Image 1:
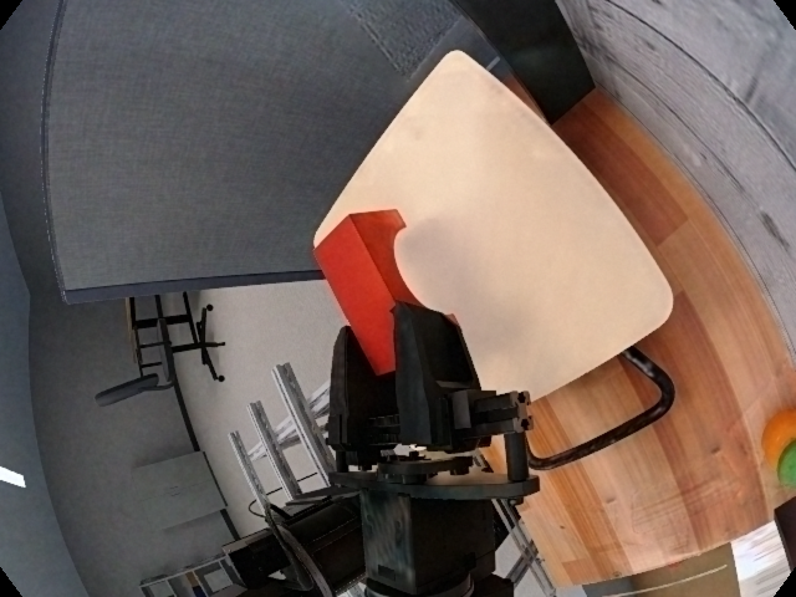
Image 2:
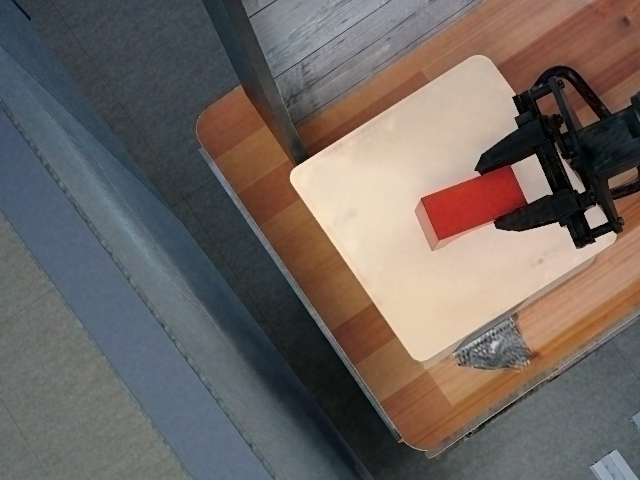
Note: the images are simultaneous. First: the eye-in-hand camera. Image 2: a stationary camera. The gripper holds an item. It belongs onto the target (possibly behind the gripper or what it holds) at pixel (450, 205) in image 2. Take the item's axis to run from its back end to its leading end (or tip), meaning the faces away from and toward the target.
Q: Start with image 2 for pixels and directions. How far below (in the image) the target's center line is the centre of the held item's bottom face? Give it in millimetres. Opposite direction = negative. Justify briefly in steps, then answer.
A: Leading end at [466, 214], target at [450, 205]
Gap along the axis ≈ 11.0 mm
Pushed straight on, it lands at [466, 218]
Its miss has a component of 13.6 px down in the image
Scale that way ≈ 1.54 px/mm
Offset = 13.6 / 1.54 = 8.8 mm
=> 8.8
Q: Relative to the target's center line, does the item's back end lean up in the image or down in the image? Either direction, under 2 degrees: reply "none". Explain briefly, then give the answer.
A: Leading end at [466, 214]
30 mm back along its center line: [475, 201]
If it were straight, that would be at [466, 204]
The difference has a component of 2.9 px up in the image
At about 1.62 px/mm, that's 2.9 / 1.62 = 1.8 mm
Its back end leans asin(1.8 / 30) = 3° that way, so its leading end points down in the image
=> up
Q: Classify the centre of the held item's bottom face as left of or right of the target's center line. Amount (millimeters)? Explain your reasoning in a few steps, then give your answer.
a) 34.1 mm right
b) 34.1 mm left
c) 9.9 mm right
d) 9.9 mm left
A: Leading end at [466, 214], target at [450, 205]
Gap along the axis ≈ 11.0 mm
Pushed straight on, it lands at [466, 218]
Its miss has a component of 15.7 px right
Scale that way ≈ 1.58 px/mm
Offset = 15.7 / 1.58 = 9.9 mm
=> c
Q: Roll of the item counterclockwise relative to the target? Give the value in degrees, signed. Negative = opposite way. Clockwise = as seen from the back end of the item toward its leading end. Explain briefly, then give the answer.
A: Across its leading end, its midline runs from [457, 194] to [475, 235]
Matched to the target, that would run from [453, 195] to [478, 233]
So it's rolled about 10° clockwise
=> -10
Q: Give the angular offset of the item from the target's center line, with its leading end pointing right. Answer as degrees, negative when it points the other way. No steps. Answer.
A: -10
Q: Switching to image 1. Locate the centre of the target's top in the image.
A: [436, 258]
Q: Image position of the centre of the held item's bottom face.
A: [408, 282]
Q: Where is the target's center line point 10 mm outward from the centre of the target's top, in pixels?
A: [423, 258]
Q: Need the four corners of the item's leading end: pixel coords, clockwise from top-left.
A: [359, 239], [397, 207], [463, 331], [417, 350]
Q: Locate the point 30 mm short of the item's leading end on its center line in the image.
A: [362, 300]
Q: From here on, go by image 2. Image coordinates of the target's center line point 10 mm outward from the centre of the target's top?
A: [450, 201]
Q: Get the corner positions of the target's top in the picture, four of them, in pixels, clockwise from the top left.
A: [284, 173], [487, 44], [622, 237], [411, 372]
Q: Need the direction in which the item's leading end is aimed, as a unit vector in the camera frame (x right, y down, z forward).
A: [-0.08, 0.24, 0.97]
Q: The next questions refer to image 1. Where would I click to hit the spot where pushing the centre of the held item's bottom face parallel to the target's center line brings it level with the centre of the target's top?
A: [423, 280]
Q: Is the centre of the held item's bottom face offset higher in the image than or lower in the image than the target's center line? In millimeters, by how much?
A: lower, 10.1 mm
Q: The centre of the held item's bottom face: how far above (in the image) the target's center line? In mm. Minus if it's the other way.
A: -10.1
